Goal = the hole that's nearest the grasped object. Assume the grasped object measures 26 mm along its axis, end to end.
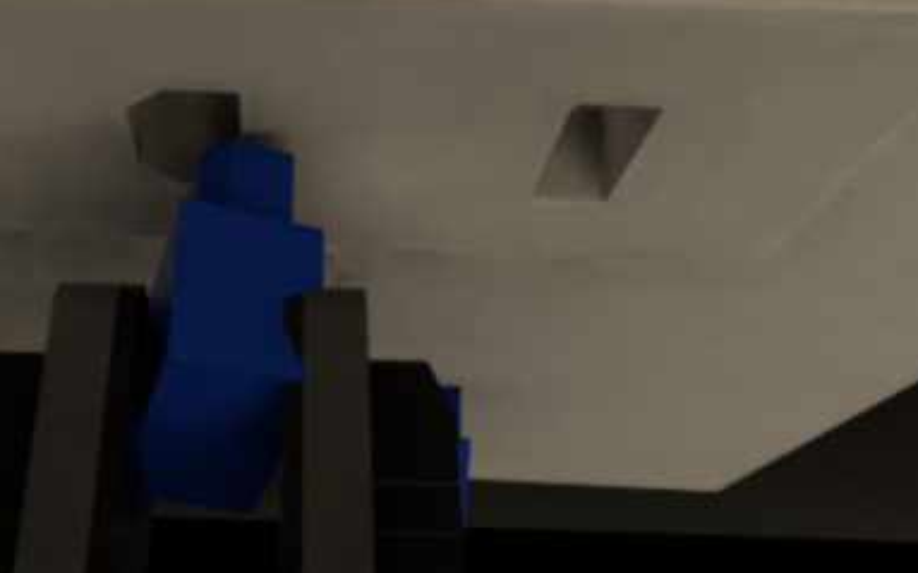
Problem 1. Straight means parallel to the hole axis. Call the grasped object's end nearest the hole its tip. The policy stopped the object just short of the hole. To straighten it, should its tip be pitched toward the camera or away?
Its tip should be pitched toward the camera.

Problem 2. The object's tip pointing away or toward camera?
away

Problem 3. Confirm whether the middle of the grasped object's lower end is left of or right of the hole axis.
Right

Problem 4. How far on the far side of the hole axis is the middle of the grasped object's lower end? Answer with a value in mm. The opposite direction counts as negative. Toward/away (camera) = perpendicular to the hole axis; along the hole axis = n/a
1.5

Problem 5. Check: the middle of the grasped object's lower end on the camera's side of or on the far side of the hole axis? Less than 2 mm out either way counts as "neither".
neither
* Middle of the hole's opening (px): (187, 142)
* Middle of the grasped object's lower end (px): (227, 206)
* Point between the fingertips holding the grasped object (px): (213, 412)
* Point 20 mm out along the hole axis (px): (171, 346)
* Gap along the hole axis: 5.5 mm
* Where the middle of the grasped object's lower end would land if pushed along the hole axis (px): (231, 152)
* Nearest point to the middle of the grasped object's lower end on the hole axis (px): (182, 196)
